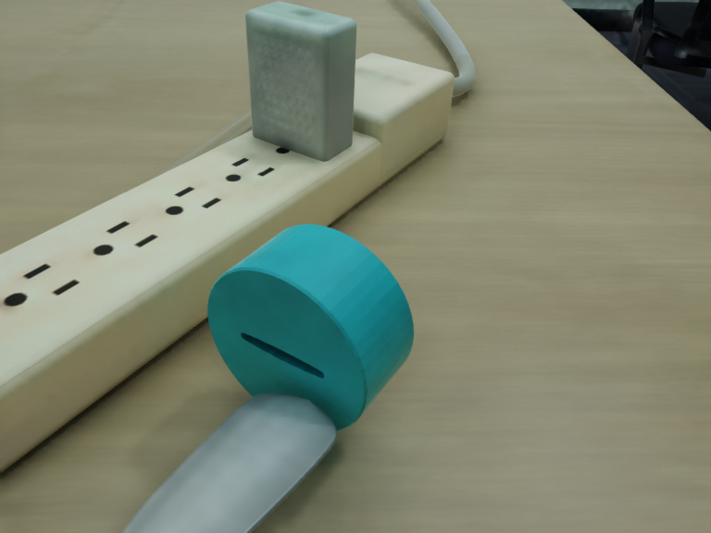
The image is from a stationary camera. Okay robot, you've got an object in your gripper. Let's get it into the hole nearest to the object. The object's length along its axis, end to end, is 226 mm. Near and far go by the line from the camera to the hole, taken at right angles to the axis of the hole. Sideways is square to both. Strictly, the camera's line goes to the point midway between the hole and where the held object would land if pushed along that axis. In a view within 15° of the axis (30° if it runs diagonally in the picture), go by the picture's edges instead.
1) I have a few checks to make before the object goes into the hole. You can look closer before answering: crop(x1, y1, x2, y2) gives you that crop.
crop(120, 163, 490, 533)
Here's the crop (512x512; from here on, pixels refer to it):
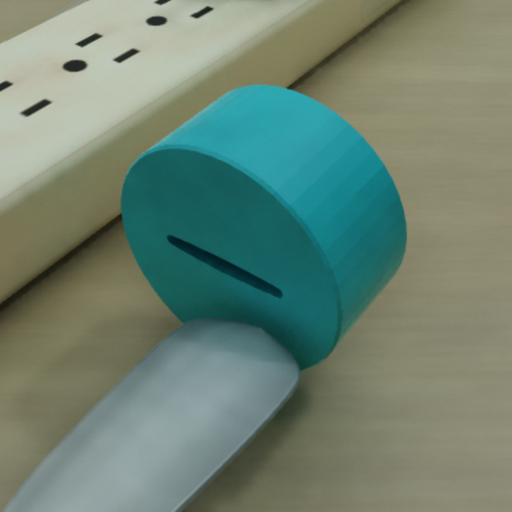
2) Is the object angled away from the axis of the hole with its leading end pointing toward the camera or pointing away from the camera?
Away
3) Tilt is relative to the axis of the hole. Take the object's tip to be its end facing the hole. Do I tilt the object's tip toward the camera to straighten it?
Yes.
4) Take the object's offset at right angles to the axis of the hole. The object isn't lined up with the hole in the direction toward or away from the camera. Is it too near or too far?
Too far
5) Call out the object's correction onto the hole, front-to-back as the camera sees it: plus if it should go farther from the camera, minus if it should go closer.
-2.5 mm
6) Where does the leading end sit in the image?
(261, 332)
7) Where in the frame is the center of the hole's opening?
(222, 265)
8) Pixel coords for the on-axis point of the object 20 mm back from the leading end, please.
(183, 413)
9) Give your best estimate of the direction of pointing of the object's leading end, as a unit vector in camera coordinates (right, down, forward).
[0.52, -0.43, 0.74]
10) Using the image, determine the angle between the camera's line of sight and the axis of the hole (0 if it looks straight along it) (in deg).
56°
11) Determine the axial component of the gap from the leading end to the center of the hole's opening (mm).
2.0 mm
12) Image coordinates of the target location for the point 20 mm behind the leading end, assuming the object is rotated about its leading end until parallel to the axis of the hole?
(182, 418)
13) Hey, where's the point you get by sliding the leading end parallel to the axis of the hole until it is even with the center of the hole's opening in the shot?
(268, 324)
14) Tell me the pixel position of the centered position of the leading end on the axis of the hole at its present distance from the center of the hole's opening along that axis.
(215, 273)
